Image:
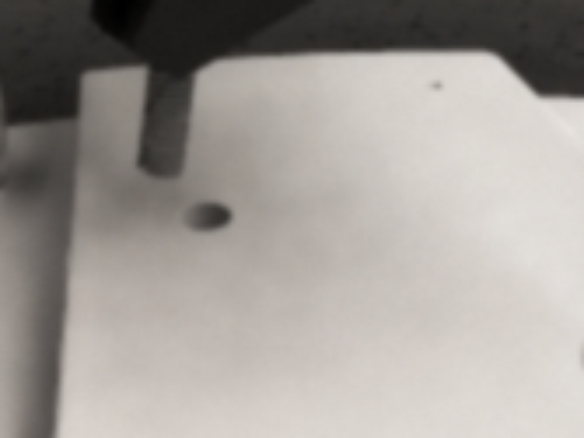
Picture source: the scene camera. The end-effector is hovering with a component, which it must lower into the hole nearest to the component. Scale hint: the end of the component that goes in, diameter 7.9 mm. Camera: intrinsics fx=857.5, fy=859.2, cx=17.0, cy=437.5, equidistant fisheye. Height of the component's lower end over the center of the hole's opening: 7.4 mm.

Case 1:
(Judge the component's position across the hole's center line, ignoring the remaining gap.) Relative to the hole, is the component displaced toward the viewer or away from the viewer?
Away from the viewer

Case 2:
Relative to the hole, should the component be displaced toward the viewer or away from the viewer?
Toward the viewer

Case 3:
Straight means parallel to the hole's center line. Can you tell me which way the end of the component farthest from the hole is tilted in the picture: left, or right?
Right

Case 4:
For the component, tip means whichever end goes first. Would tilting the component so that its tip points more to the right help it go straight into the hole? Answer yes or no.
yes
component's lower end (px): (159, 169)
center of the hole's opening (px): (204, 215)
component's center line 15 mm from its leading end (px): (169, 85)
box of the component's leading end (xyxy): [135, 160, 183, 178]
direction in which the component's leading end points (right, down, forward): [-0.04, 0.76, 0.64]
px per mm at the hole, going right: 5.9
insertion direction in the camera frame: [0.18, 0.70, 0.69]
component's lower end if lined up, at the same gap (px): (202, 177)
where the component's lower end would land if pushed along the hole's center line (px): (163, 207)
